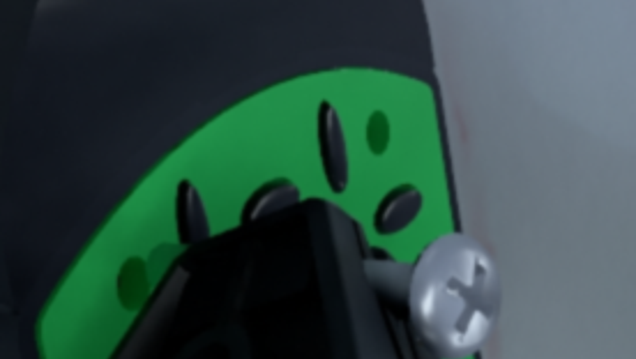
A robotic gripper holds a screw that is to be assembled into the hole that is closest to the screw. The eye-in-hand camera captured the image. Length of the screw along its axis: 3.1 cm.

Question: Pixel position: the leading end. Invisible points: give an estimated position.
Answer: (165, 267)
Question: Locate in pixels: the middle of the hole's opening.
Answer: (134, 284)
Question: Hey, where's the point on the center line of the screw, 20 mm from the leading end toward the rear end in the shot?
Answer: (348, 286)
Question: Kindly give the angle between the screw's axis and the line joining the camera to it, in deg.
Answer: 38
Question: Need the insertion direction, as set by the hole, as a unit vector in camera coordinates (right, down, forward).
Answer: [-0.78, 0.02, 0.62]
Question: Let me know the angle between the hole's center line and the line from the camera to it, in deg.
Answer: 52
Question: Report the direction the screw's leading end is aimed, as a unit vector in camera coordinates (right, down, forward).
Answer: [-0.60, 0.04, 0.80]
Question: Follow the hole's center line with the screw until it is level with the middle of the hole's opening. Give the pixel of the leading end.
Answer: (128, 264)
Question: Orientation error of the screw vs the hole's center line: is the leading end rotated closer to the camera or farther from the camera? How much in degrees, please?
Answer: 15° farther
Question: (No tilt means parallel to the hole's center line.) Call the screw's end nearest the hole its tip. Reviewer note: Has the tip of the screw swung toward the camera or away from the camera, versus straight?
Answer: The tip has swung 15° away from the camera.
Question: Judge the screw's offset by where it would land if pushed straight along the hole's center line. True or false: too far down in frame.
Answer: False
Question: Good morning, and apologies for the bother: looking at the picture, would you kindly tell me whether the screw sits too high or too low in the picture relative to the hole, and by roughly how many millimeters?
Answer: Too high, by 1.5 mm
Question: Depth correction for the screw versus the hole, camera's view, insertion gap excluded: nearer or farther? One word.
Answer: farther
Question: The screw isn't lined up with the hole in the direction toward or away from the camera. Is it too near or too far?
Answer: Too near
